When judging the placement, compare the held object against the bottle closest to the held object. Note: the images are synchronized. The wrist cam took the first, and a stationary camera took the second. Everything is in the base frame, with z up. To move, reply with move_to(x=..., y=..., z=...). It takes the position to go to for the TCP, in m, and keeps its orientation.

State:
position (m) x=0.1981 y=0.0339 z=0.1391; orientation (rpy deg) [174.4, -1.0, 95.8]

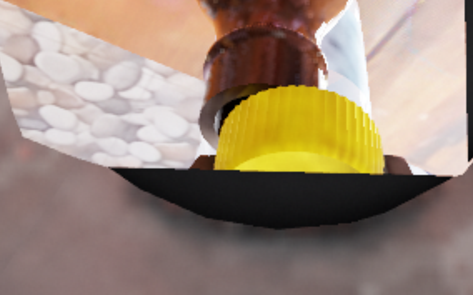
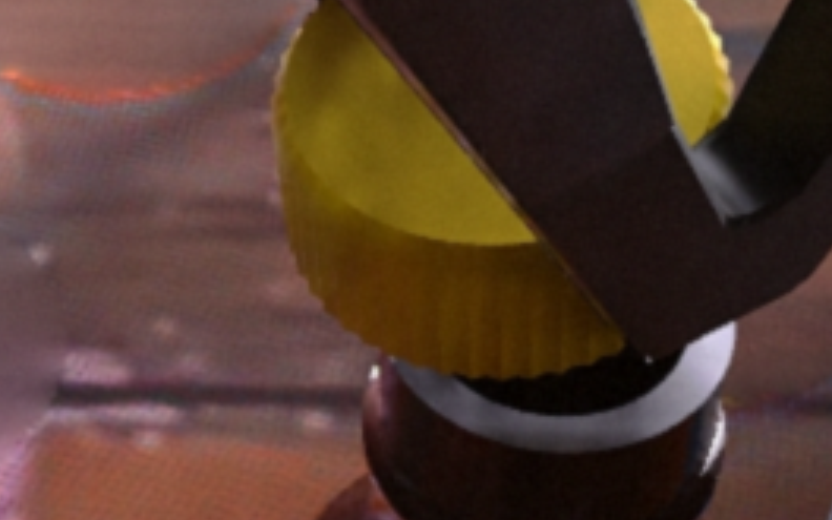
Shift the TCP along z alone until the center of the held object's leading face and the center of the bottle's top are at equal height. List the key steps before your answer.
Now at x=0.1981 y=0.0339 z=0.1391
Move by x=0.0000 y=0.0000 z=-0.0044
x: 0.1981 + 0.0000 = 0.1981
y: 0.0339 + 0.0000 = 0.0339
z: 0.1391 - 0.0044 = 0.1347
Answer: move_to(x=0.1981, y=0.0339, z=0.1347)

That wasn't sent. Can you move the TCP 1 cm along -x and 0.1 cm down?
move_to(x=0.1881, y=0.0339, z=0.1381)
